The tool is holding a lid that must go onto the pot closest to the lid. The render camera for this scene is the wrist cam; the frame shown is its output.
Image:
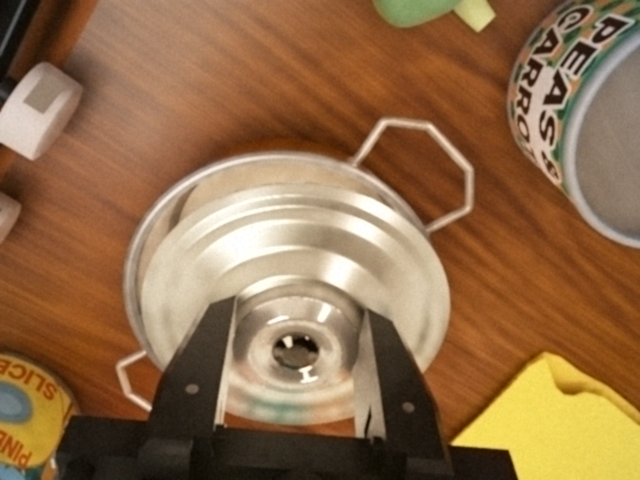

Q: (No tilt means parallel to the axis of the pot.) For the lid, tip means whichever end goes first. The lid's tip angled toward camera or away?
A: toward
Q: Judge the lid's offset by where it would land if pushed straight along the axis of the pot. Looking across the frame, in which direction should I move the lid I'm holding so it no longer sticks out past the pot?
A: To the left.
